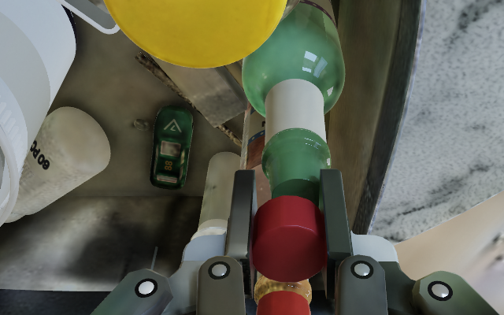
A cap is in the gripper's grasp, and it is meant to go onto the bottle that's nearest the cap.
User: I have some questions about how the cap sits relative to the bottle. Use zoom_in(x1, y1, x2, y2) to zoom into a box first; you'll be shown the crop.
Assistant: zoom_in(190, 150, 350, 310)
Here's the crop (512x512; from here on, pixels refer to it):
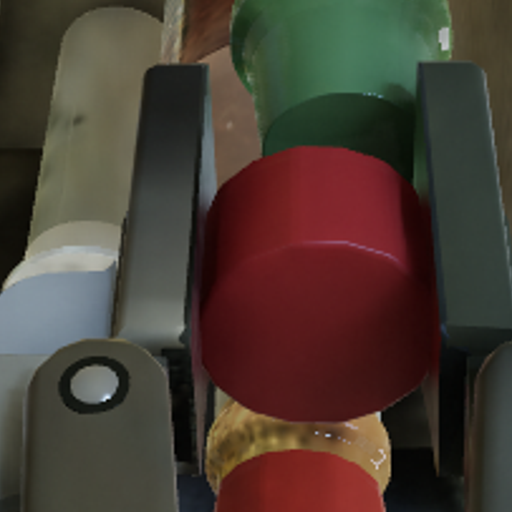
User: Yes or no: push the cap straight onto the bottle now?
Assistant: No. Swing the cap's rear end 5.3 deg away from the viewer, pivoting on its leading end. Shift the cap 3.3 mm to the right. Then guide it straight on.
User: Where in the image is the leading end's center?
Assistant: (315, 236)
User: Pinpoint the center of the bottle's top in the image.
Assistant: (344, 154)
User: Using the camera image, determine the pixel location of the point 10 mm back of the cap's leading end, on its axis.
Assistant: (317, 304)
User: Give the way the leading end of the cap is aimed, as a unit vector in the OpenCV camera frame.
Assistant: [0.04, -0.55, 0.84]
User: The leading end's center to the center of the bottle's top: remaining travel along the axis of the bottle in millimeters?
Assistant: 12.4 mm
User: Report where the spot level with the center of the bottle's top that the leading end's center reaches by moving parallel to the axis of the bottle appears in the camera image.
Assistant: (313, 152)
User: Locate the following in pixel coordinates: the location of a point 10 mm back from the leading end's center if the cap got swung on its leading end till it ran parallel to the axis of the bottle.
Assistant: (316, 311)
